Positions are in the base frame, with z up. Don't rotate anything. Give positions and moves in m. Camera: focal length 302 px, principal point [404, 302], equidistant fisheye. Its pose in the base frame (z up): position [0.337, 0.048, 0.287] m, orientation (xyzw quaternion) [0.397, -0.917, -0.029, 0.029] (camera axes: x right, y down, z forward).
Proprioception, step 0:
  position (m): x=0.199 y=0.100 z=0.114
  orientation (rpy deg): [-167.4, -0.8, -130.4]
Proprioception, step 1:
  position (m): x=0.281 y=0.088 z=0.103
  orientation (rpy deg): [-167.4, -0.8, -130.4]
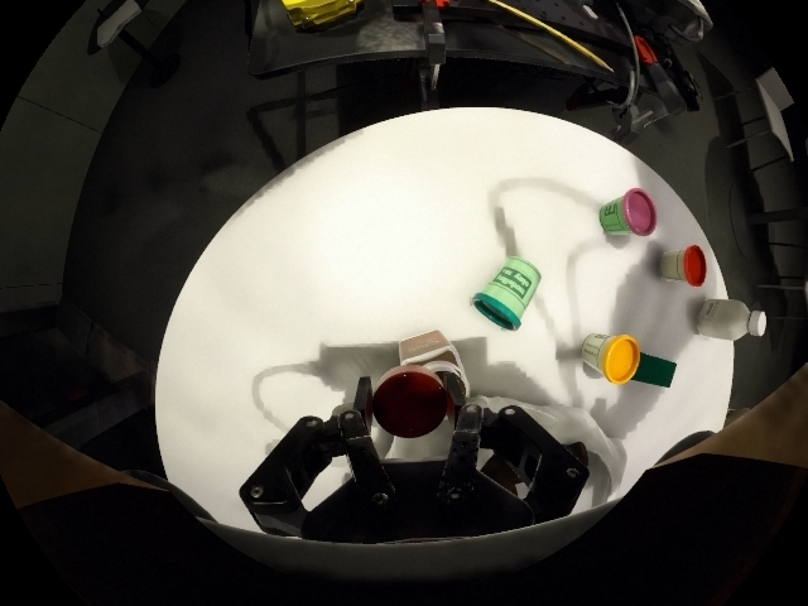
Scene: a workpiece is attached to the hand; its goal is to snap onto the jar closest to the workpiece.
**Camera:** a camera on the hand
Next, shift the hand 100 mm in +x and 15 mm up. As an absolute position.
x=0.381 y=0.088 z=0.118
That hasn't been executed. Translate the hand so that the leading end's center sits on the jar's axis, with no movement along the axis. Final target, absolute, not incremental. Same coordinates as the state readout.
x=0.267 y=0.073 z=0.103
